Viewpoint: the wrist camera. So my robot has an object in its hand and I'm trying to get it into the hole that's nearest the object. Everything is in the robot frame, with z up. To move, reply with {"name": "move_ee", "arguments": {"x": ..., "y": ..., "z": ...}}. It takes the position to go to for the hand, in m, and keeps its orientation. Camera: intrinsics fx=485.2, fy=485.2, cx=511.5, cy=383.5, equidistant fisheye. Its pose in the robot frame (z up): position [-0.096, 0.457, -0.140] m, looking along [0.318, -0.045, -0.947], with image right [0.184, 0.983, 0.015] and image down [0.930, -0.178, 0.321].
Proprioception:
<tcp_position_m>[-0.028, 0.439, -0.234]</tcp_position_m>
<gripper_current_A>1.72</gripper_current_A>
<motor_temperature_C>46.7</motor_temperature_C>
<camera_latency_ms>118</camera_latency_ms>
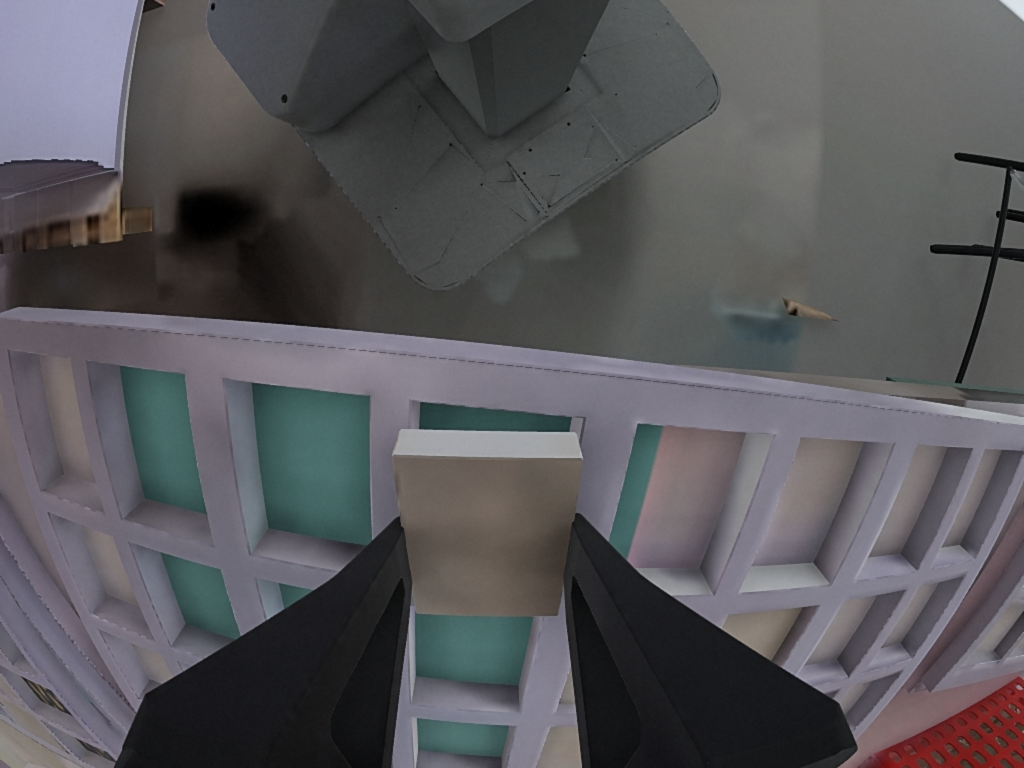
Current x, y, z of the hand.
[-0.028, 0.439, -0.234]
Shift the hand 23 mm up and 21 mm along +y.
{"name": "move_ee", "arguments": {"x": -0.028, "y": 0.460, "z": -0.211}}
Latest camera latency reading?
118 ms
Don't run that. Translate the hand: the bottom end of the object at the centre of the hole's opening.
{"name": "move_ee", "arguments": {"x": -0.026, "y": 0.438, "z": -0.241}}
